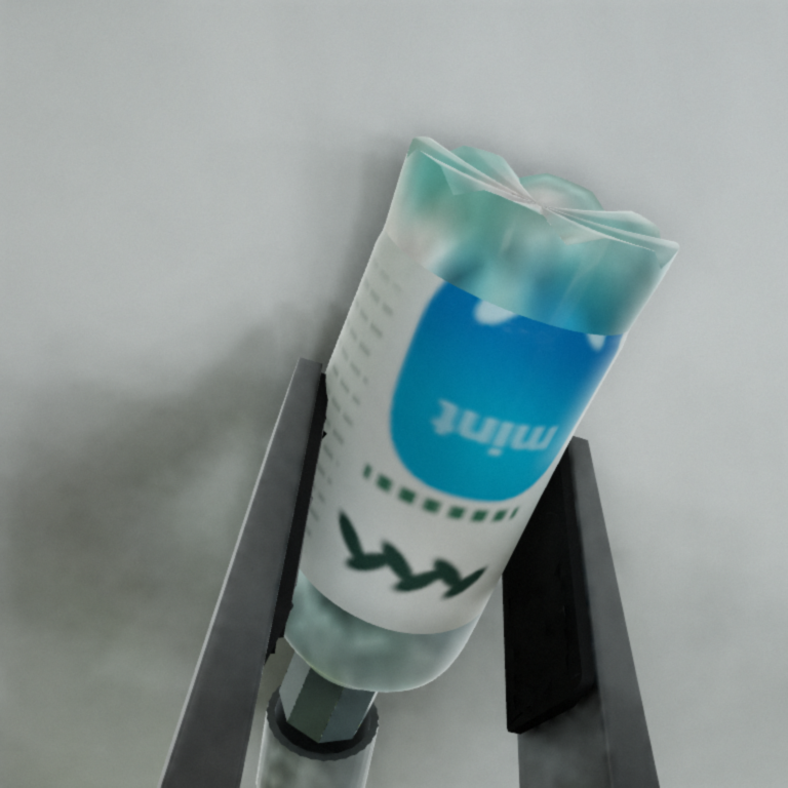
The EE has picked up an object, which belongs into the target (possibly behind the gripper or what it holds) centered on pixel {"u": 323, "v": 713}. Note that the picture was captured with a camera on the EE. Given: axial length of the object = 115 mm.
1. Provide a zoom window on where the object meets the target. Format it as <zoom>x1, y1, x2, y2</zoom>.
<zoom>120, 358, 550, 788</zoom>
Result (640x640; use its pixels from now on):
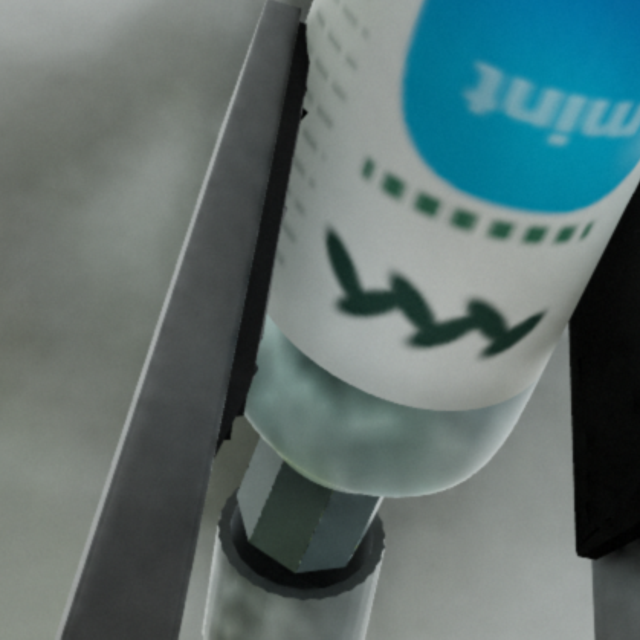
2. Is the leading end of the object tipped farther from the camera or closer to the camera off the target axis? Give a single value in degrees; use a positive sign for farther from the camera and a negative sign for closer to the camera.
5
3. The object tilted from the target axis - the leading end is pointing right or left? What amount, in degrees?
9° left
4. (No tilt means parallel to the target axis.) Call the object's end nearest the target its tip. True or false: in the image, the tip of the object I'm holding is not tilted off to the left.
False
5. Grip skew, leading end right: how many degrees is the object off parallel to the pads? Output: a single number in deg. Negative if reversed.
0
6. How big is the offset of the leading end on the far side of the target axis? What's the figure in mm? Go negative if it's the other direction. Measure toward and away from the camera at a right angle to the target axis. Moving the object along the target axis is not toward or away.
-1.9
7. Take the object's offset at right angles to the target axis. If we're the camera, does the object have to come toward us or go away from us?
away from us
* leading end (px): [302, 512]
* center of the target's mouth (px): [302, 529]
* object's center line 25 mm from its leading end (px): [355, 391]
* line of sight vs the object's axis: 41°
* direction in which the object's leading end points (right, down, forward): [-0.33, 0.84, 0.44]
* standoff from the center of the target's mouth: 5.0 mm
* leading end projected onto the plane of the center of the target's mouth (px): [297, 539]
